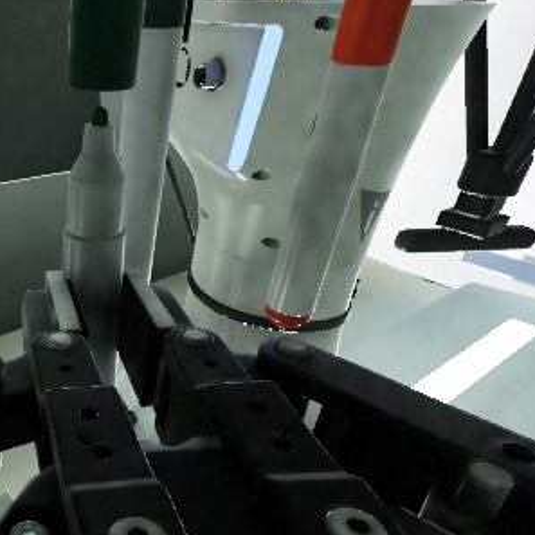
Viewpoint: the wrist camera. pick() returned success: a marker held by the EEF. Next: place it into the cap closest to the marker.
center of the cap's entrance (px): (101, 85)
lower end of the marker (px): (100, 107)
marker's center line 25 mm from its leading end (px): (95, 210)
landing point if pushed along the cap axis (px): (101, 87)
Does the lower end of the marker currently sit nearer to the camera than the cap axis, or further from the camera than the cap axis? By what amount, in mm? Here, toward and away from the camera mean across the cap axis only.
Unclear from this view: somewhere between 8.0 mm nearer and 4.0 mm further. A closer look or another angle would help.
